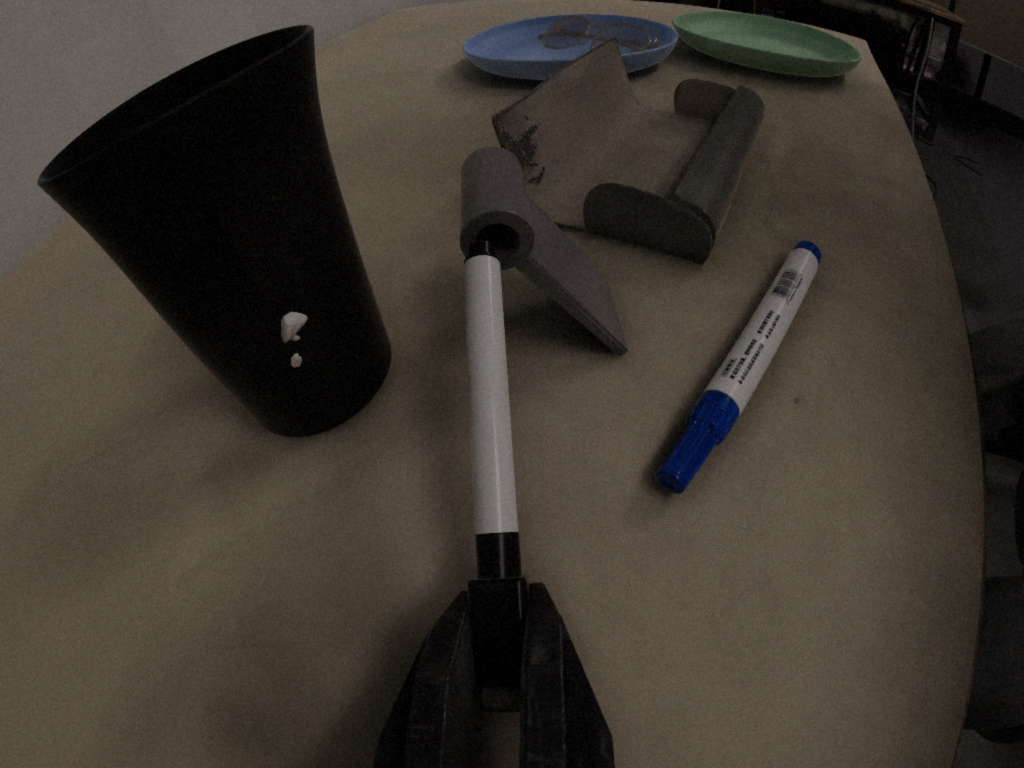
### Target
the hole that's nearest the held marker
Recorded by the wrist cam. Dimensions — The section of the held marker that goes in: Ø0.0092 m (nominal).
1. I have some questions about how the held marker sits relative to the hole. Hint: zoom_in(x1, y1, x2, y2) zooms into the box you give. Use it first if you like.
zoom_in(380, 190, 580, 390)
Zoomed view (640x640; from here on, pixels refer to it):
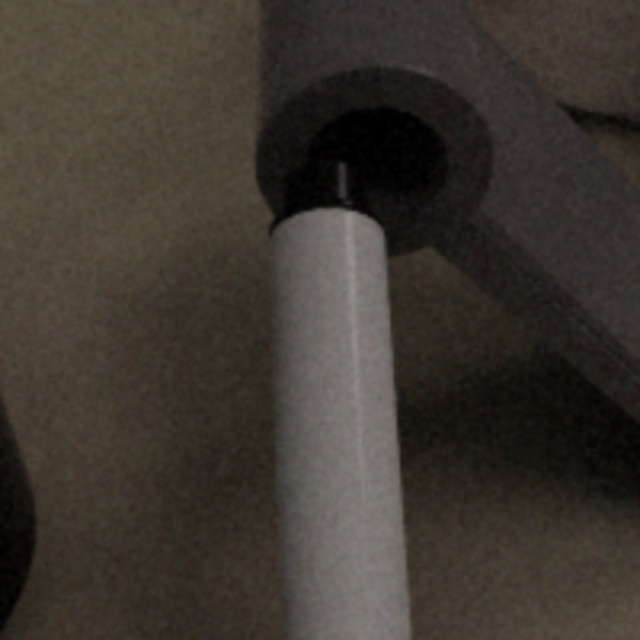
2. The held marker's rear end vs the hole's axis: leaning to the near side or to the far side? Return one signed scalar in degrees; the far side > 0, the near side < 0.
21
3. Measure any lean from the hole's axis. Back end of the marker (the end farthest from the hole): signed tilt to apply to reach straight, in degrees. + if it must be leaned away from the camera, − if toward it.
-21°
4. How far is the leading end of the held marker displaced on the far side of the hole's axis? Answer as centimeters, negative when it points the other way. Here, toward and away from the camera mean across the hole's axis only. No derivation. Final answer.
-0.12
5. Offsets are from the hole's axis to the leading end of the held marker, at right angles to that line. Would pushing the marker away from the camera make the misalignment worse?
No
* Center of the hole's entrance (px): [375, 167]
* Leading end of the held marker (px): [324, 182]
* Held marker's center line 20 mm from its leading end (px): [334, 402]
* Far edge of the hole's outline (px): [378, 223]
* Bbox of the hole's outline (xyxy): [303, 107, 447, 223]
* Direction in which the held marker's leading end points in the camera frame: [-0.07, -0.95, 0.31]
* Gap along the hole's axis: 0.34 cm
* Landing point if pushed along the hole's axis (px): [323, 159]
